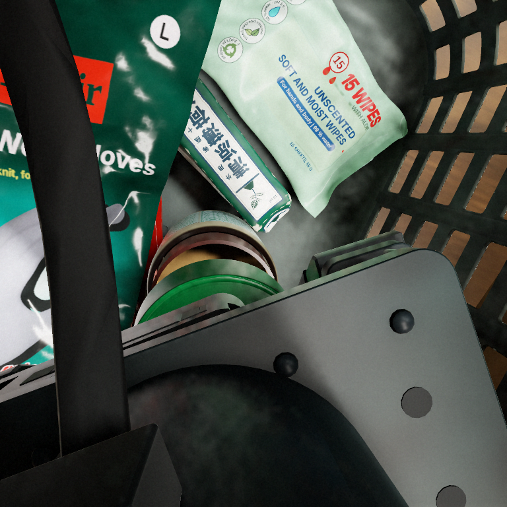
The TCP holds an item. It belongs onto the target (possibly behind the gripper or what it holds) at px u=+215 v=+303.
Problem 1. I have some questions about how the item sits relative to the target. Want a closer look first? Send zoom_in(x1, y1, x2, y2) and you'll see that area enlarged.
zoom_in(100, 200, 380, 480)
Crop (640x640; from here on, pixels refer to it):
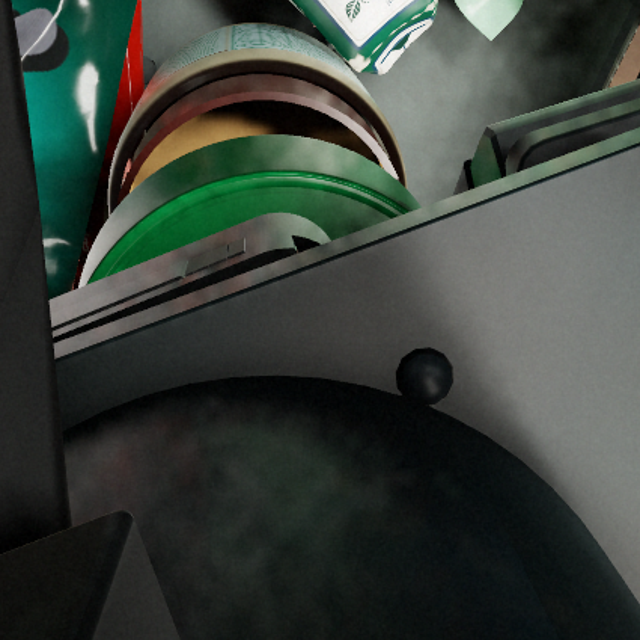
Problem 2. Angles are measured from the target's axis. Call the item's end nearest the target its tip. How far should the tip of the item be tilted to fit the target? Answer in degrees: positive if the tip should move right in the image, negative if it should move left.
+2°
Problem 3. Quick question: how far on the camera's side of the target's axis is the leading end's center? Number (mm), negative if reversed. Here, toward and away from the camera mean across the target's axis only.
-6.8
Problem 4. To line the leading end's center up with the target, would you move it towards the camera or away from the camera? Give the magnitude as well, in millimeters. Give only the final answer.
Towards, 6.8 mm
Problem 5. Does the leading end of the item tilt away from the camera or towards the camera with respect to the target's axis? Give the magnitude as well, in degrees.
Towards, 1°
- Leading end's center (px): (269,315)
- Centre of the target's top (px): (263,235)
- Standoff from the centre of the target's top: 23.1 mm
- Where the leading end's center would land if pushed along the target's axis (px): (265,267)
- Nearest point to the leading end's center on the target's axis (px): (267,280)
